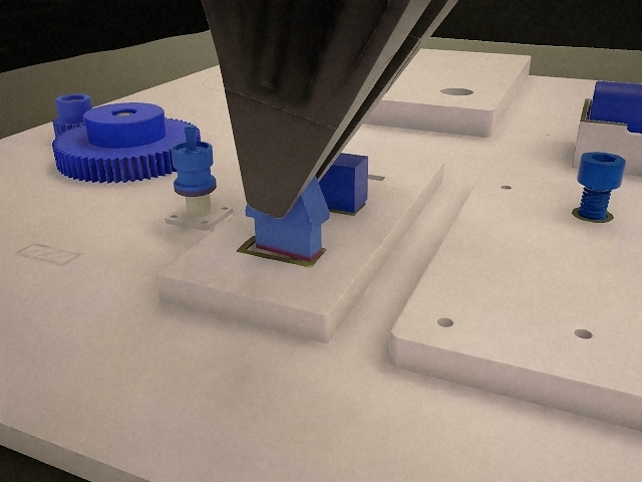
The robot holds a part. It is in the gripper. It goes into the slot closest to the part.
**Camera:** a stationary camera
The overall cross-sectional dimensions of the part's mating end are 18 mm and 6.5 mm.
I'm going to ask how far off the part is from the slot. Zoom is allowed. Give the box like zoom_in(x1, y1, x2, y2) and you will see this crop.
zoom_in(220, 180, 360, 320)
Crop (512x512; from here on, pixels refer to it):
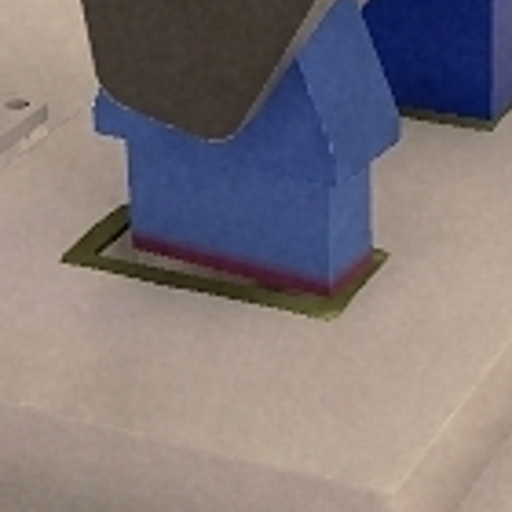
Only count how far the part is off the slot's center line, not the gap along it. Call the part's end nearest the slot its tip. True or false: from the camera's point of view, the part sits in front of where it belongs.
True
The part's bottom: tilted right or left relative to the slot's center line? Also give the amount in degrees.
0°
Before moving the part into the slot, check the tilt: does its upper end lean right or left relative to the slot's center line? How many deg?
0°
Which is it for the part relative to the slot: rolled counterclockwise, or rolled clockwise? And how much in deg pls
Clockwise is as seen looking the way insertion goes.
clockwise, 5°
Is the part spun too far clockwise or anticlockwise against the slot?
clockwise
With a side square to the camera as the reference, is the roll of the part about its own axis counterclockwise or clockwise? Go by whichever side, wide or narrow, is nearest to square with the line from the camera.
clockwise
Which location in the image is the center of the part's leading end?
(251, 256)
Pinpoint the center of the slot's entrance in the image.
(221, 255)
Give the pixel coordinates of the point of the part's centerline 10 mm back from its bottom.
(245, 138)
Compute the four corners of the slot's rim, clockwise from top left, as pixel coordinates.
(88, 253), (135, 214), (355, 257), (314, 300)
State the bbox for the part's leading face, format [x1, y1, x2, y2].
[131, 216, 372, 299]
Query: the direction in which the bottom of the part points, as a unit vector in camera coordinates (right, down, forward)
[0.02, 0.90, 0.44]
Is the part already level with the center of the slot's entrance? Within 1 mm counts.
yes
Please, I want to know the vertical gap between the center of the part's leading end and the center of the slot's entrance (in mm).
0.5 mm
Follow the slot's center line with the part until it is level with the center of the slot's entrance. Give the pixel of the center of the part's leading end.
(251, 261)
